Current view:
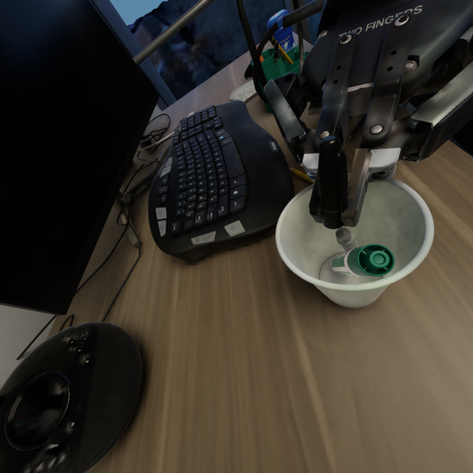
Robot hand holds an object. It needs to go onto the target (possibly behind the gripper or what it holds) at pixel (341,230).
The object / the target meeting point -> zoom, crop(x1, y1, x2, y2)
crop(290, 170, 390, 270)
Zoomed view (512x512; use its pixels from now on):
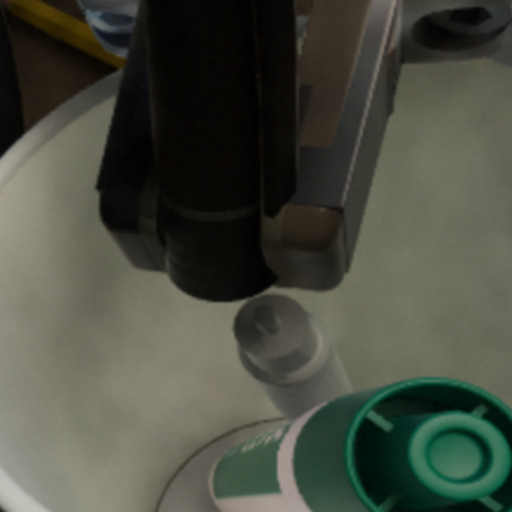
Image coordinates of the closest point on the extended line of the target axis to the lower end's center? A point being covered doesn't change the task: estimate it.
[250, 219]
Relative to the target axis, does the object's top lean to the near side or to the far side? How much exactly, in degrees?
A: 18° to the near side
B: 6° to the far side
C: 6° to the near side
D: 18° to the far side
B
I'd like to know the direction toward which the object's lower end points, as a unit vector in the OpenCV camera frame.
[0.38, 0.60, 0.70]
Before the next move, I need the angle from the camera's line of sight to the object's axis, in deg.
41
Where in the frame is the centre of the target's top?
[263, 310]
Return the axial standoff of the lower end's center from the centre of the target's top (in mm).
19.9
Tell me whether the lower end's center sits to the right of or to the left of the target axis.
Left
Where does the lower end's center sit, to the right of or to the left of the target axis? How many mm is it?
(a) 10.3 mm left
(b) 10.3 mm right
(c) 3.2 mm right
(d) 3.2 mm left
d
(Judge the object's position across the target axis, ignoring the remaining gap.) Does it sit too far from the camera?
No.
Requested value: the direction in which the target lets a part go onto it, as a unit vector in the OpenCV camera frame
[0.46, 0.50, 0.73]
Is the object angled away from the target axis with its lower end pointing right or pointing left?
Left
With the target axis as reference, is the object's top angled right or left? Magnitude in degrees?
4° right
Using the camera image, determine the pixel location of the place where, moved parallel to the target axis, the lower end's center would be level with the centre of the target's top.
[240, 347]
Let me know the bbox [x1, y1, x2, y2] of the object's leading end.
[166, 220, 286, 302]
